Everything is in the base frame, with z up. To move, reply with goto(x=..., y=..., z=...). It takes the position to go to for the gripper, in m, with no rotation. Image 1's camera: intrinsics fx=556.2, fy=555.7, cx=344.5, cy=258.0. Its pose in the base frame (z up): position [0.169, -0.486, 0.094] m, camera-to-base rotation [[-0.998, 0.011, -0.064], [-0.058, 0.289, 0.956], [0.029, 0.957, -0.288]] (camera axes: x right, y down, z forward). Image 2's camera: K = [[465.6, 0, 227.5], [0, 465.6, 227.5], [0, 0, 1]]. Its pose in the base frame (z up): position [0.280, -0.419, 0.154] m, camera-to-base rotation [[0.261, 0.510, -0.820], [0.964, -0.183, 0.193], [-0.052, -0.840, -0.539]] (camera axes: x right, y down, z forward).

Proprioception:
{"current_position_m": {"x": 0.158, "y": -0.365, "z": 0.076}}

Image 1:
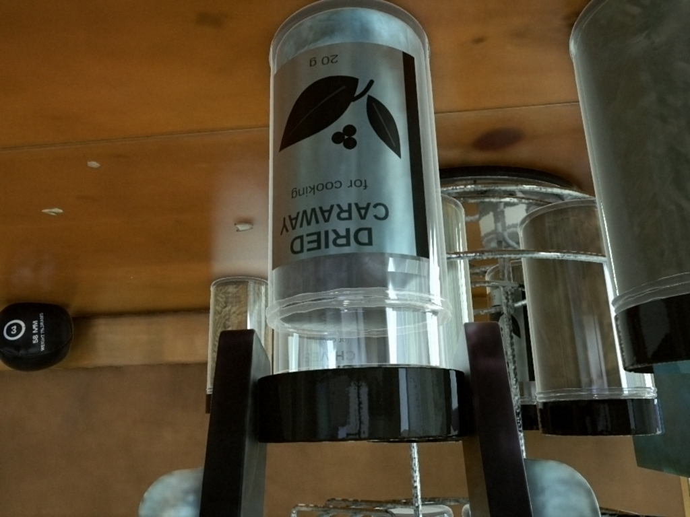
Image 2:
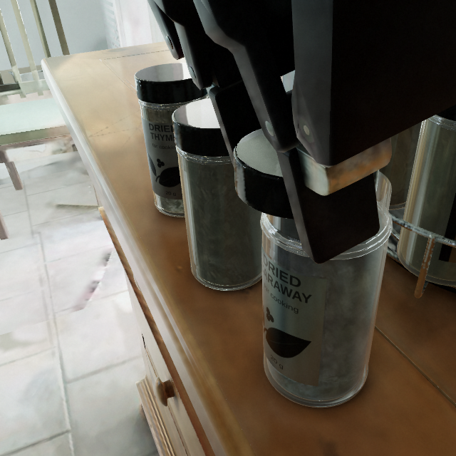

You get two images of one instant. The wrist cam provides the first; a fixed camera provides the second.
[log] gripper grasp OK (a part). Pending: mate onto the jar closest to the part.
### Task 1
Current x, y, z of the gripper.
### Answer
{"x": 0.158, "y": -0.365, "z": 0.076}
